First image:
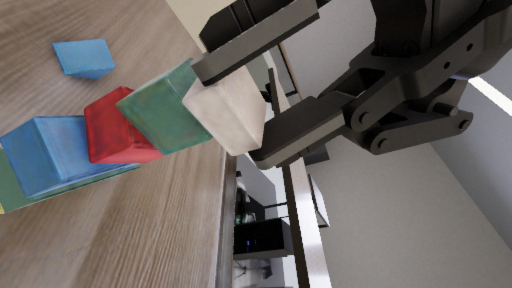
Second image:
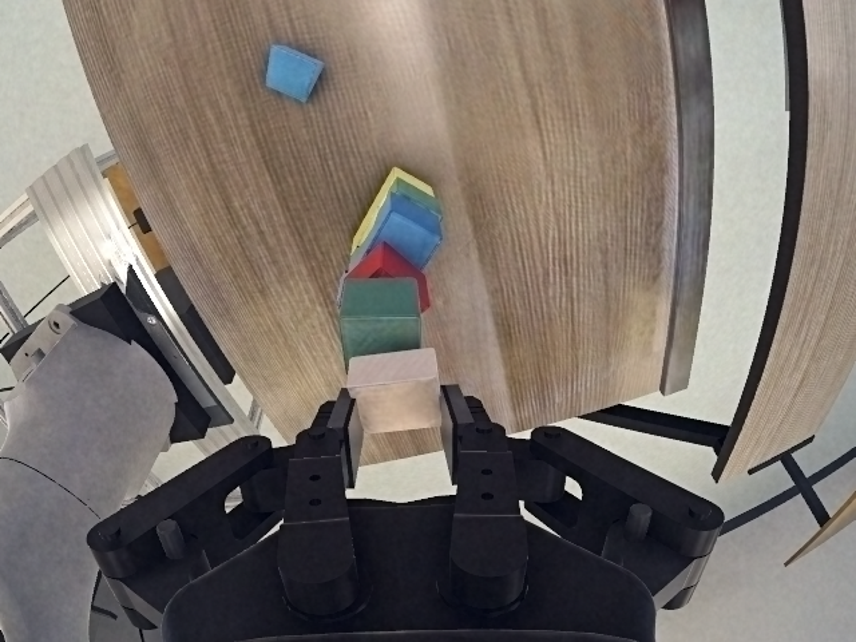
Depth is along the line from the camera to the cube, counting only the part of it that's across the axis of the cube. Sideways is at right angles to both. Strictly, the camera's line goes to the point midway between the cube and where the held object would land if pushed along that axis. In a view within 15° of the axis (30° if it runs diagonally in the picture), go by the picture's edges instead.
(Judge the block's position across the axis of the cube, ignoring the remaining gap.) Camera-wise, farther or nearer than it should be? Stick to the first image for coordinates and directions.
Nearer
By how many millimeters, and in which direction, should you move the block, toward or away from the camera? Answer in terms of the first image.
6.3 mm away from the camera
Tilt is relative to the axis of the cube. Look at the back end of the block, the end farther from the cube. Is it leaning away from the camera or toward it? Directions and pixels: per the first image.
Toward it
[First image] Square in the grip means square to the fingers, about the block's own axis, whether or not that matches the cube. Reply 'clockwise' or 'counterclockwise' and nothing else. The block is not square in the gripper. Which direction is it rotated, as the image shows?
counterclockwise
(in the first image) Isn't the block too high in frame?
No
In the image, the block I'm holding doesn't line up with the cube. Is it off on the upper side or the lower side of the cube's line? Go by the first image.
lower
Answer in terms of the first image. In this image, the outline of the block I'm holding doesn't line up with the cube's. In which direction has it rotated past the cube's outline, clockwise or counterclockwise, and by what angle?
Counterclockwise, 8°.
